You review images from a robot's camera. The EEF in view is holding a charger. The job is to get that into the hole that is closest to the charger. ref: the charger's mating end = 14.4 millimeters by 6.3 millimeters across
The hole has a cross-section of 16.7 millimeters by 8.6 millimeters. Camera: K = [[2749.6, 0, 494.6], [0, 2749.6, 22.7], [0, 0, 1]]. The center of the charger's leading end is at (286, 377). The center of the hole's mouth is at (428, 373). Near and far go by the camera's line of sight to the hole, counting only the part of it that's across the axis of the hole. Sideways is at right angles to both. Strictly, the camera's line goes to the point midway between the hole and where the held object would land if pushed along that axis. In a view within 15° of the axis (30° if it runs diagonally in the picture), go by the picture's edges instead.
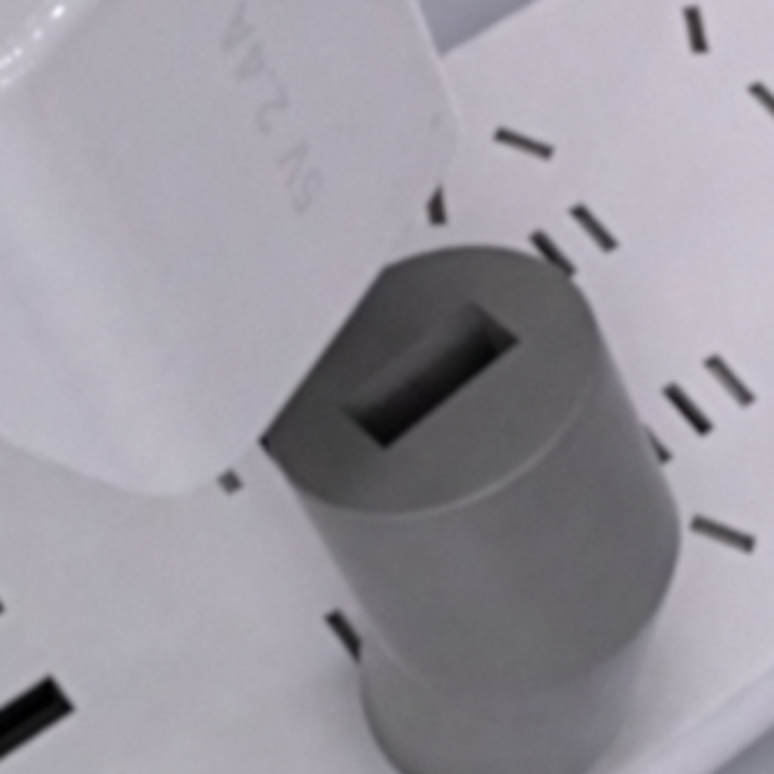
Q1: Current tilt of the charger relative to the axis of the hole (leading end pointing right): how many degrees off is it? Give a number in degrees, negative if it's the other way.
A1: -2
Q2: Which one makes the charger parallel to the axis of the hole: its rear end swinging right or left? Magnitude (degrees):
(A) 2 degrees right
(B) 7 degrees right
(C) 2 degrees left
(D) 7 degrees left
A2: C
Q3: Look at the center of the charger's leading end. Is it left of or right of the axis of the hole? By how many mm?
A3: 12 mm left
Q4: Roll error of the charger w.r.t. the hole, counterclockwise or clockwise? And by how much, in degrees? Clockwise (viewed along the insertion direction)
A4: 21 degrees counterclockwise
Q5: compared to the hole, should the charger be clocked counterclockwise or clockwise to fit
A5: clockwise
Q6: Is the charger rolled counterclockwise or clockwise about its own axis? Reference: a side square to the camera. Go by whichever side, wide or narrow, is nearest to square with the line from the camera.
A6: counterclockwise
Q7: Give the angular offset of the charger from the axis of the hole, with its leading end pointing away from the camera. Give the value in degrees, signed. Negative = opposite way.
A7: 4
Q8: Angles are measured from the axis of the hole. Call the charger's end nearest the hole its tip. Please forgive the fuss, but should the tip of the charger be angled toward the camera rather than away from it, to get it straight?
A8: Yes
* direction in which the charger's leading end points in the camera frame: [0.25, 0.69, 0.68]
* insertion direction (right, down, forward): [0.31, 0.72, 0.62]
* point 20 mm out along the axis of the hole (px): (356, 231)
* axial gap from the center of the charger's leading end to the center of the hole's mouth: 5 mm
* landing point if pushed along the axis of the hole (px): (303, 408)
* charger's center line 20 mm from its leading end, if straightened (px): (206, 234)
